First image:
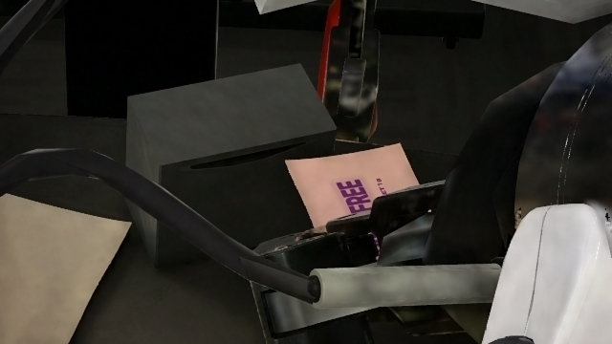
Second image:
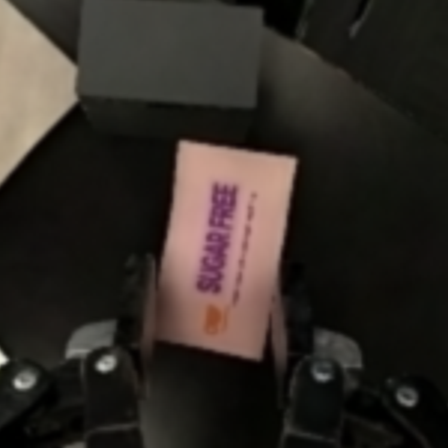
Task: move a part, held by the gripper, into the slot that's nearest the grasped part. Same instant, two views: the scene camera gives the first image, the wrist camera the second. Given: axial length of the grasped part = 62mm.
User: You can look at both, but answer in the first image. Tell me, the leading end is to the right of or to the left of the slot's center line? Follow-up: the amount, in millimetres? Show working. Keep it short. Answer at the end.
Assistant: Leading end at [342, 153], slot at [248, 158]
Gap along the axis ≈ 13.6 mm
Pushed straight in, it lands at [325, 122]
Its miss has a component of 84.7 px to the right
Scale that way ≈ 3.38 px/mm
Offset = 84.7 / 3.38 = 25.1 mm
Answer: right, 25.1 mm

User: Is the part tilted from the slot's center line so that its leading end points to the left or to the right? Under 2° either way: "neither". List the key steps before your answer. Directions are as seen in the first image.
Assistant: Leading end at [342, 153]
20 mm back along its center line: [363, 201]
If it were straight, that would be at [368, 199]
The difference has a component of 5.1 px to the left
At about 3.5 px/mm, that's 5.1 / 3.5 = 1.5 mm
Its tail end leans asin(1.5 / 20) = 4° that way, so its leading end points to the right
Answer: right

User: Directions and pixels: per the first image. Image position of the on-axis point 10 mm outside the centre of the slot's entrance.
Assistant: [259, 180]

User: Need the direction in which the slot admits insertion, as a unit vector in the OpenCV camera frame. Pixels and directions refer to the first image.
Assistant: [-0.36, -0.67, 0.65]

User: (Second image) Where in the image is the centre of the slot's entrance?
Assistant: [164, 106]

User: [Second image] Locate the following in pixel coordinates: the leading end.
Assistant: [237, 148]

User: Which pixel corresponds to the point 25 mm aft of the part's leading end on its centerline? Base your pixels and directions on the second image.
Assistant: [224, 231]

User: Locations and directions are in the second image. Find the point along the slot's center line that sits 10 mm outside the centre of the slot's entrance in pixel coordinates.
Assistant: [161, 137]

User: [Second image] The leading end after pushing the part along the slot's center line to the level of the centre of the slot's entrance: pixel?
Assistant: [241, 103]
